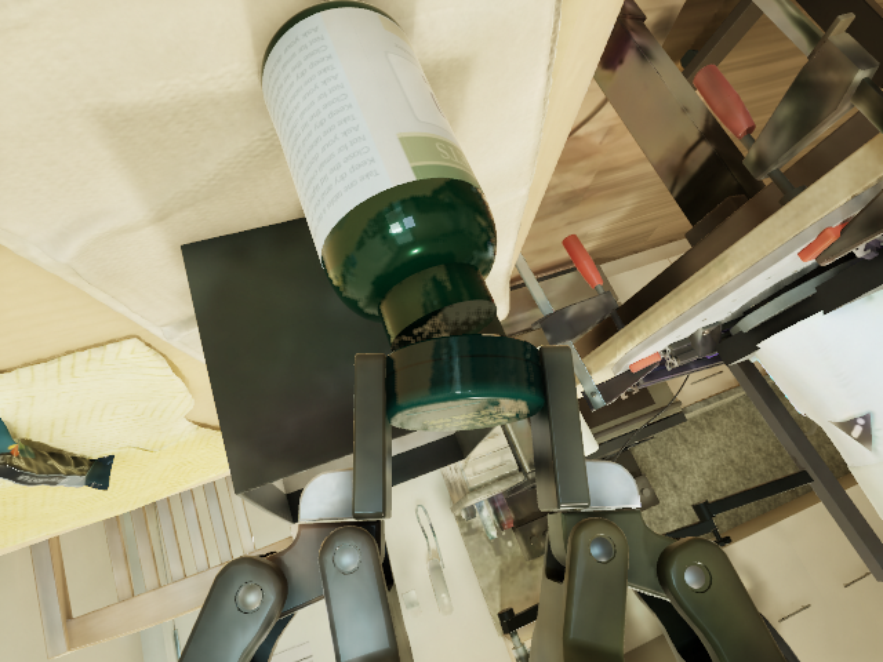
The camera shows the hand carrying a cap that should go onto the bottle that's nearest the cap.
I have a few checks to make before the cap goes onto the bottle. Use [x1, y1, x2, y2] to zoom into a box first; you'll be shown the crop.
[340, 190, 610, 460]
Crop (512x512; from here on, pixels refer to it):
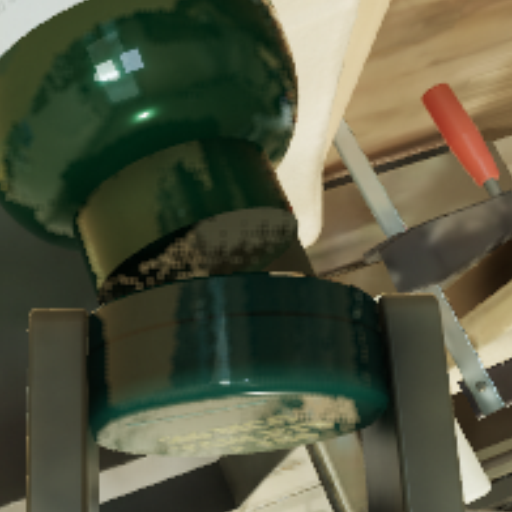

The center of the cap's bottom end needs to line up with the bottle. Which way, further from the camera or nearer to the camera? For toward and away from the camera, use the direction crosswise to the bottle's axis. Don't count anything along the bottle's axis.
Further

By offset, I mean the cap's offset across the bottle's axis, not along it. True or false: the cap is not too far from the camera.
True

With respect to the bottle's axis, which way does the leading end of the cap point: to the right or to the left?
Right

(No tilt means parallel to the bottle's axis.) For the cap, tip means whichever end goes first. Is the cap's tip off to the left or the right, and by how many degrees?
The right, 17°
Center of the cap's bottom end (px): (227, 324)
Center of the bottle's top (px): (199, 265)
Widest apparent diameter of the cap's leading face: 299 px
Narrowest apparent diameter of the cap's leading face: 92 px
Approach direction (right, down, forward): [-0.36, -0.87, 0.35]
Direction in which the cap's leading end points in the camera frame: [-0.07, -0.93, 0.36]
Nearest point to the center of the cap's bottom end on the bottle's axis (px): (227, 333)
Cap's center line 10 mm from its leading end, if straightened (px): (256, 392)
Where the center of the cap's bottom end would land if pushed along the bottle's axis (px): (198, 254)
